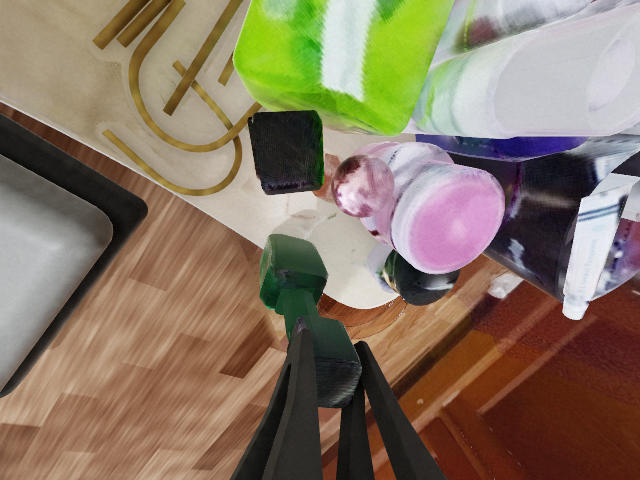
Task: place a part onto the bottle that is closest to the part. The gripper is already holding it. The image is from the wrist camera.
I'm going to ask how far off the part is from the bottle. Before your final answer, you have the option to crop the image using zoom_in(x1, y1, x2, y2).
zoom_in(250, 260, 410, 420)
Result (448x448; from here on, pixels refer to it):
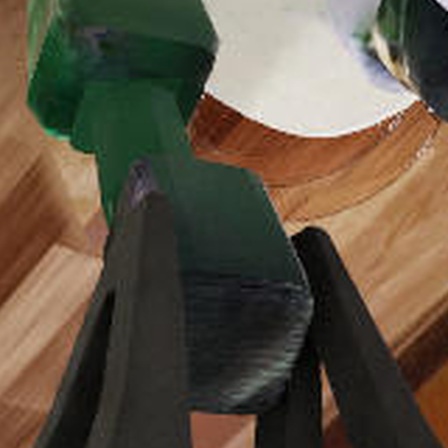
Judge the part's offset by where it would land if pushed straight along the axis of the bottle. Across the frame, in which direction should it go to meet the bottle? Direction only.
left
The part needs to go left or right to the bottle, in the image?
Left
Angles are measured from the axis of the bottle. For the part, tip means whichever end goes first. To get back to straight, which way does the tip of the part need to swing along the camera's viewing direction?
Toward the camera
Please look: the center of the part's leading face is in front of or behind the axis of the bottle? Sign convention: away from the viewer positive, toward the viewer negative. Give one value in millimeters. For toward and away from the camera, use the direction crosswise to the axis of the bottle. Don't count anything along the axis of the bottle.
-3
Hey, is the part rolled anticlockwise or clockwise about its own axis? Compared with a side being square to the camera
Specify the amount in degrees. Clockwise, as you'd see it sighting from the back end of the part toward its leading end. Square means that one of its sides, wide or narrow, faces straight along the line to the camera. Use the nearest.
31° clockwise
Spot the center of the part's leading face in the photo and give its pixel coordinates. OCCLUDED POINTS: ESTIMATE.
(184, 222)
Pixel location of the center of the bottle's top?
(154, 204)
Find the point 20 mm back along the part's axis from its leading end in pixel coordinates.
(205, 291)
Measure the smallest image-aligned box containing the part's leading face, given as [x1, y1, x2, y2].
[95, 147, 272, 290]
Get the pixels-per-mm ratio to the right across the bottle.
4.6
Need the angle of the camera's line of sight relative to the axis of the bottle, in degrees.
48
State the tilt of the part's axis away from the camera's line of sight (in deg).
37
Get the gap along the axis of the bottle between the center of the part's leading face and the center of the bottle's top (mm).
9
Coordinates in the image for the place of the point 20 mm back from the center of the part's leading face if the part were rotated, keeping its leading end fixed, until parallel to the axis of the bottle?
(208, 310)
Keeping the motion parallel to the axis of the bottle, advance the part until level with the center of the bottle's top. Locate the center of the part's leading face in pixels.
(175, 188)
